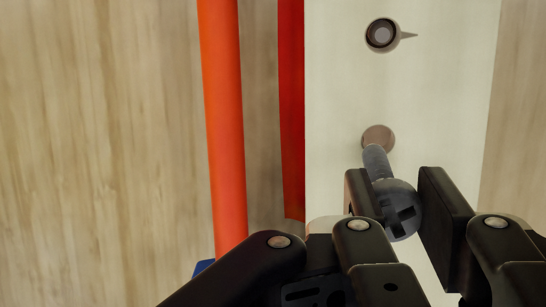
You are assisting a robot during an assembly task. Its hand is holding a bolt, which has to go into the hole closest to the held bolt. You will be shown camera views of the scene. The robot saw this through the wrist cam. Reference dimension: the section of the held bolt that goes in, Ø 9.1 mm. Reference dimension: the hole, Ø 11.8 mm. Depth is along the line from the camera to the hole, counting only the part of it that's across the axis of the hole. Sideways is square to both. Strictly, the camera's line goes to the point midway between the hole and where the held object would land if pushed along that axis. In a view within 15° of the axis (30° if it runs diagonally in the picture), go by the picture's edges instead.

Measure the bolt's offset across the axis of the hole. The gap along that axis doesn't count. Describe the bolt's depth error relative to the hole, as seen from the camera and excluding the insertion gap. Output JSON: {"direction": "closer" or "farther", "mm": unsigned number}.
{"direction": "farther", "mm": 2.1}
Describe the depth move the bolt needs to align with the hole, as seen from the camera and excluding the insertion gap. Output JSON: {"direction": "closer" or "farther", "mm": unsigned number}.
{"direction": "closer", "mm": 2.1}
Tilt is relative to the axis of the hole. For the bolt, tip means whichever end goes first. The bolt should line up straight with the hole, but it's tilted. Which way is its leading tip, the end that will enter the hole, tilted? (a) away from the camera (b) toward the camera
b
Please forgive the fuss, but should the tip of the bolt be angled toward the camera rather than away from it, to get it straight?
No
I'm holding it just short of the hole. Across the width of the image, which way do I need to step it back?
To the right.
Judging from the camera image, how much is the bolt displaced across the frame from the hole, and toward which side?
3.3 mm toward the left
